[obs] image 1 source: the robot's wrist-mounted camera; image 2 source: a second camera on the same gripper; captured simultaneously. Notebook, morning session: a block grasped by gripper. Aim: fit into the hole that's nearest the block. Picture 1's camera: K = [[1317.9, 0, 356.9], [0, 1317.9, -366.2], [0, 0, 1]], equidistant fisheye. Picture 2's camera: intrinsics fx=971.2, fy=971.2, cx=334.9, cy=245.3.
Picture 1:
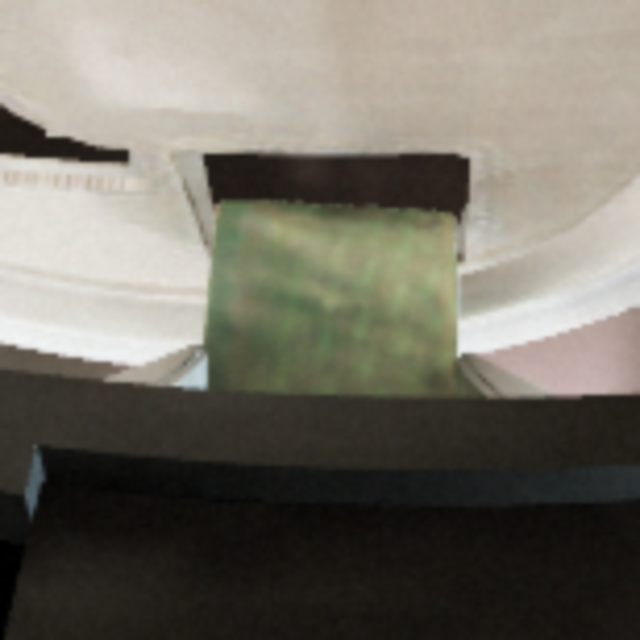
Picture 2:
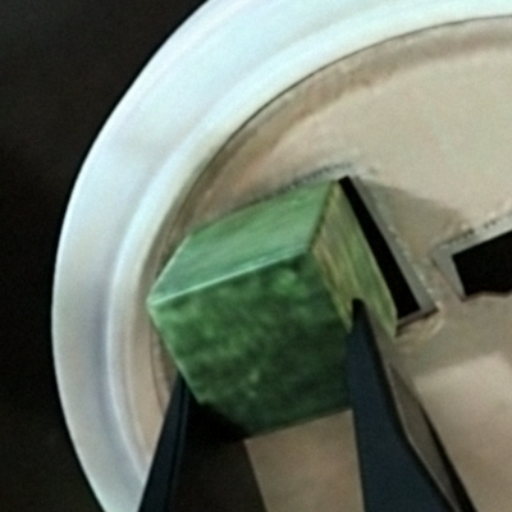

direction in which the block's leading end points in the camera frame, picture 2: [0.13, -0.41, 0.90]

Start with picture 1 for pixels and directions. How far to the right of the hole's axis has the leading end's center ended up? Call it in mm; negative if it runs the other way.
0
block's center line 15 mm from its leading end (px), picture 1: (327, 352)
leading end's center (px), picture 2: (295, 270)
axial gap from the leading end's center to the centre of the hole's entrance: 3 mm

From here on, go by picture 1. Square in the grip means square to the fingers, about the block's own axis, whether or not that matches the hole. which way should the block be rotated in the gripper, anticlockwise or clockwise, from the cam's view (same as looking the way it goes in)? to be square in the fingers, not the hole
anticlockwise

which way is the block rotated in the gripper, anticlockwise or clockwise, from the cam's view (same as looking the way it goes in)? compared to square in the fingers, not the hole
clockwise
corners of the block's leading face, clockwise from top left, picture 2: (189, 227), (337, 172), (400, 312), (257, 358)
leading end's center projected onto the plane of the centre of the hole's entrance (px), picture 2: (298, 262)

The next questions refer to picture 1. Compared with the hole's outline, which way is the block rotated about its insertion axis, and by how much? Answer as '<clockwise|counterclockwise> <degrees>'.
clockwise 7

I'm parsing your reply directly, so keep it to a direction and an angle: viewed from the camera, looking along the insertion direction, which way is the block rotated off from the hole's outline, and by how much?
clockwise 7°
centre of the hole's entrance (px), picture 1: (329, 214)
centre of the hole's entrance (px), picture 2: (309, 278)
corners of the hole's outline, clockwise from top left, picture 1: (168, 151), (471, 152), (469, 264), (211, 262)
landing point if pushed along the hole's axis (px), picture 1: (332, 226)
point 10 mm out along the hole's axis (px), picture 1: (326, 283)

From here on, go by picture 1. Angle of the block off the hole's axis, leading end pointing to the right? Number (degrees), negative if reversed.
0

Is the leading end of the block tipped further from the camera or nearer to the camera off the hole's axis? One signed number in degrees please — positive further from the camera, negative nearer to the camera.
0
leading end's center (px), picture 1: (331, 249)

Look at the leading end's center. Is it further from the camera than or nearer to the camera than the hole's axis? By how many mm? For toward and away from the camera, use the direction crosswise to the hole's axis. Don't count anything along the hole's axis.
4 mm further

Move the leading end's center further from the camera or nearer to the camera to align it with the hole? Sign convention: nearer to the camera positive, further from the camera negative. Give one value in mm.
4
